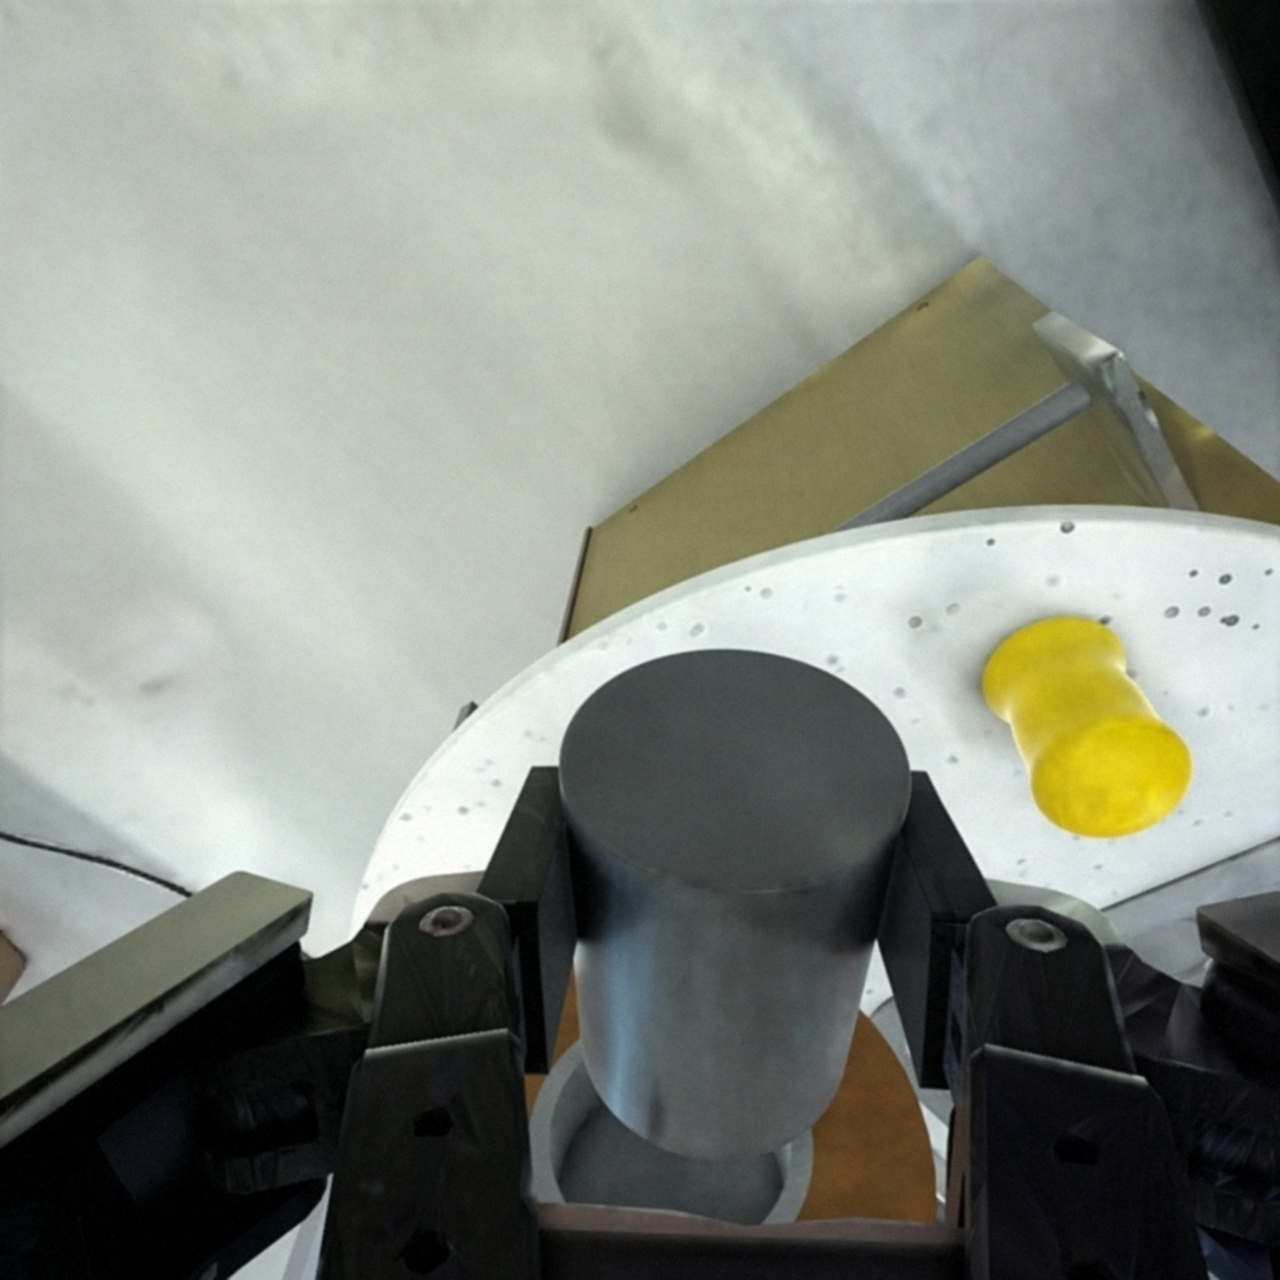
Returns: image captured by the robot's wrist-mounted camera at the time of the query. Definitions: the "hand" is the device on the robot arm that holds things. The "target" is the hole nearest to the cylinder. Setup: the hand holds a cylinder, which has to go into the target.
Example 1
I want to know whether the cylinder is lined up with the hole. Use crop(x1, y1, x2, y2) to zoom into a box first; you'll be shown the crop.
crop(210, 500, 990, 1280)
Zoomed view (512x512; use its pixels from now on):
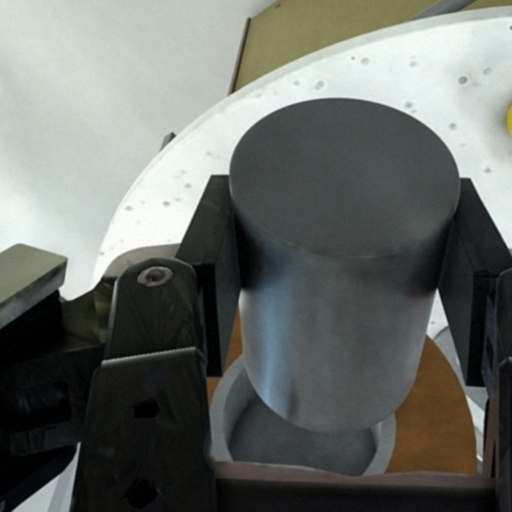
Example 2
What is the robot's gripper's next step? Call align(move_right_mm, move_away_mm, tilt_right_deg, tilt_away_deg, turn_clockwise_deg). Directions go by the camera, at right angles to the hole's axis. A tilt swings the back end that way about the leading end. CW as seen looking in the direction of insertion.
align(-7.2, 0.7, -1, 3, 0)
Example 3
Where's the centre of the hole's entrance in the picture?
(301, 414)
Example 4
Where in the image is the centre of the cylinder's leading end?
(329, 344)
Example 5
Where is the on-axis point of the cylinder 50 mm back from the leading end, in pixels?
(339, 206)
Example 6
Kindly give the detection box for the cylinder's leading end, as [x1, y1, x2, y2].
[243, 273, 417, 434]
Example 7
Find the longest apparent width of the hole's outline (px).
159 px
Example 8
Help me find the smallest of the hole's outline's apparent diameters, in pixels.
156 px
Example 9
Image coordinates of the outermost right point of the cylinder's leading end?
(417, 348)
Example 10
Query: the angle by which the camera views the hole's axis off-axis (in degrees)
29°
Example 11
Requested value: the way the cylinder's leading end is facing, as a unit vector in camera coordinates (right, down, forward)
[0.01, 0.81, 0.59]
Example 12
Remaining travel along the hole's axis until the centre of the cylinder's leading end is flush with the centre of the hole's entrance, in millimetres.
33.6 mm
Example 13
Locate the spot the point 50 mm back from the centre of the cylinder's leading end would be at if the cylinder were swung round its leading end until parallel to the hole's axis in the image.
(334, 196)
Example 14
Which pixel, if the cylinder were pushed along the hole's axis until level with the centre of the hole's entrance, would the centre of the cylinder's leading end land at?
(327, 417)
